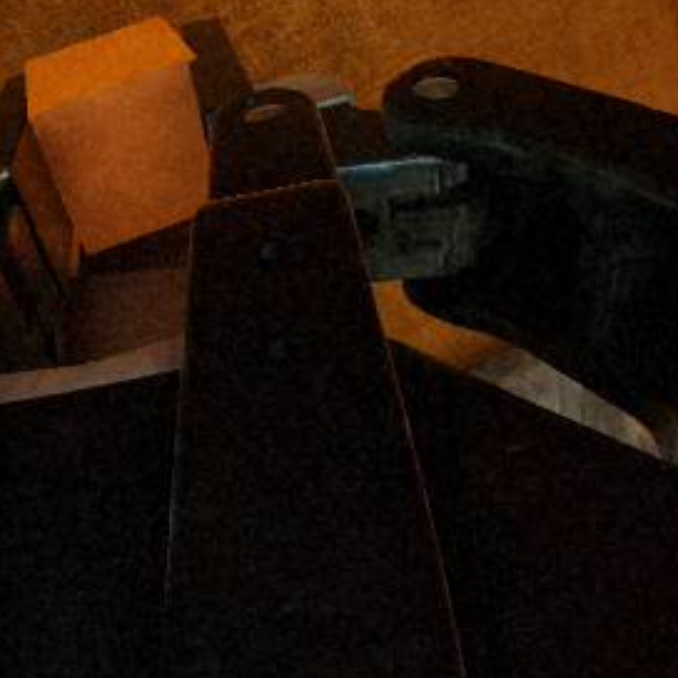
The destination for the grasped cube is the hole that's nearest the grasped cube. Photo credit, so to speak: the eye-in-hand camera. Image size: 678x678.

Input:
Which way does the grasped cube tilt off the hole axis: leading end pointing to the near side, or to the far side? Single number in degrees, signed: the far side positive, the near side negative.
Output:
-10

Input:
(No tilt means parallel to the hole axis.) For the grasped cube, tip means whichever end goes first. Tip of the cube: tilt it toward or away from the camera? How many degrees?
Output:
Away, 10°

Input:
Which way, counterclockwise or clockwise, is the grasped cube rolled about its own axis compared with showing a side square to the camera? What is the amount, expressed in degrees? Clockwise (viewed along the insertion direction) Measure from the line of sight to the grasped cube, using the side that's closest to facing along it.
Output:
Counterclockwise, 1°

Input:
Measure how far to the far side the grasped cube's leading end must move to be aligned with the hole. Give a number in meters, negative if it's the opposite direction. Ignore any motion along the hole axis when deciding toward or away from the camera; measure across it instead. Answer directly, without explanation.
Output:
0.0019

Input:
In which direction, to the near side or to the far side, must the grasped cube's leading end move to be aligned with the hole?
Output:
Far side

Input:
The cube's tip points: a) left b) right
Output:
b

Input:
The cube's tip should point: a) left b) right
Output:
a

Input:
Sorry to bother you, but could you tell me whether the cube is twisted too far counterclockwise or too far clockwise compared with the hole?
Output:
Counterclockwise

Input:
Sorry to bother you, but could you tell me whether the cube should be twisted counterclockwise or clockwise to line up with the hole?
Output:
Clockwise

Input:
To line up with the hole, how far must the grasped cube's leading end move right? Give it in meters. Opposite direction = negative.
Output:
-0.0003

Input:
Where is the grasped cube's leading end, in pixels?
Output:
(147, 192)

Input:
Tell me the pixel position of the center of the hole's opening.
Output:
(147, 209)

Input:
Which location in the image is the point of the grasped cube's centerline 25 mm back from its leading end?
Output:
(101, 60)

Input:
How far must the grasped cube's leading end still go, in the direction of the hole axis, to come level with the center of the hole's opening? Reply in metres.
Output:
0.0058 m

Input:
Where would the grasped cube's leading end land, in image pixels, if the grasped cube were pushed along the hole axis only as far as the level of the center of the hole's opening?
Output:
(149, 216)

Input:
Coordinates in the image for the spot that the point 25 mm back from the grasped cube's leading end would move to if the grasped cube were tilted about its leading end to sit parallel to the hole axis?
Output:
(135, 65)
